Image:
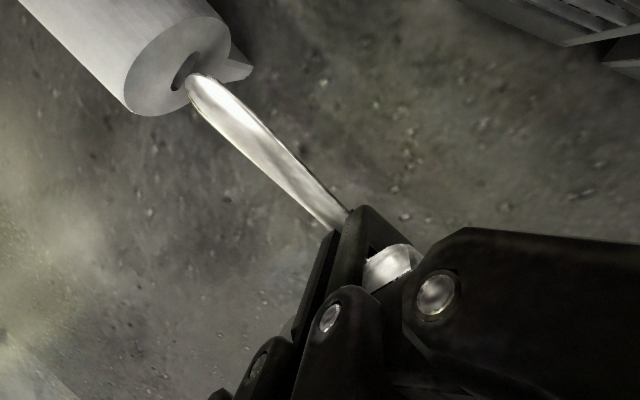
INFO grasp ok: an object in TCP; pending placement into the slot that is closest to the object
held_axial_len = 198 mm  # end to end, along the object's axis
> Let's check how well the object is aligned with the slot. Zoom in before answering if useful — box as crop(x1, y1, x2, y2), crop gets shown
crop(130, 10, 330, 210)
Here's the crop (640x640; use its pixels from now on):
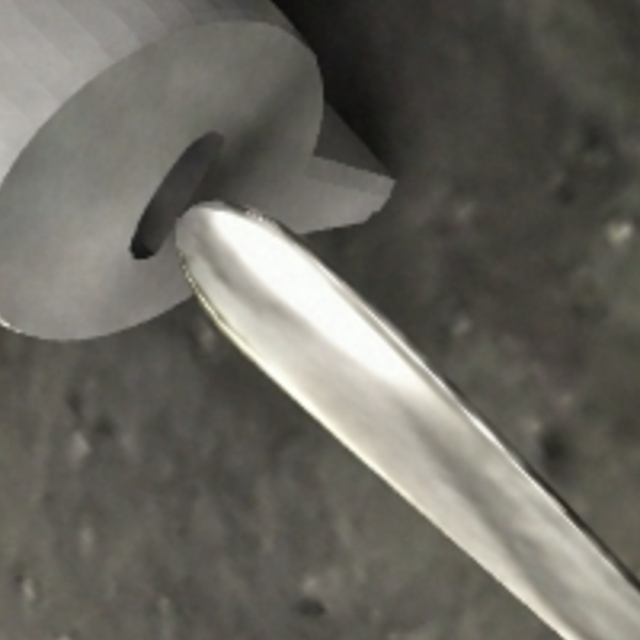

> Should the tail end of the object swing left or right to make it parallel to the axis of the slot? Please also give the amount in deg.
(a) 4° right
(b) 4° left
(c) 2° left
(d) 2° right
b

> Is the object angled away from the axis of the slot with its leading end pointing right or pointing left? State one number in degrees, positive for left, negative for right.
4

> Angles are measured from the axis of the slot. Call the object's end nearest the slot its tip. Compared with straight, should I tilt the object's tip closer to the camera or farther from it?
Closer to the camera.

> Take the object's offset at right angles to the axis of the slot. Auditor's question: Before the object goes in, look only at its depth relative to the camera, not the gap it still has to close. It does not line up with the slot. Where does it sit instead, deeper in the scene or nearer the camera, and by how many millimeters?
Deeper in the scene, 2.0 mm

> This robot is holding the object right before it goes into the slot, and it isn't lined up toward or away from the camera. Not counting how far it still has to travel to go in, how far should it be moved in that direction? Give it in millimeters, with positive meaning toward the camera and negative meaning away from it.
+2.0 mm

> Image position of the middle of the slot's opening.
(171, 198)

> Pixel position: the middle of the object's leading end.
(185, 220)

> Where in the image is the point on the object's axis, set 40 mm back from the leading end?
(520, 528)

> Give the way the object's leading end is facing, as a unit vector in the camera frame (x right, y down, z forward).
[-0.73, -0.67, -0.11]

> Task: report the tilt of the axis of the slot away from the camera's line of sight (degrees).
63°

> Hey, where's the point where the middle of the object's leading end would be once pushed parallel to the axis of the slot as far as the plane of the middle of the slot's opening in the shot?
(176, 210)

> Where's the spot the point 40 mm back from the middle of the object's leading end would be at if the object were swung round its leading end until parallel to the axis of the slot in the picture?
(499, 551)
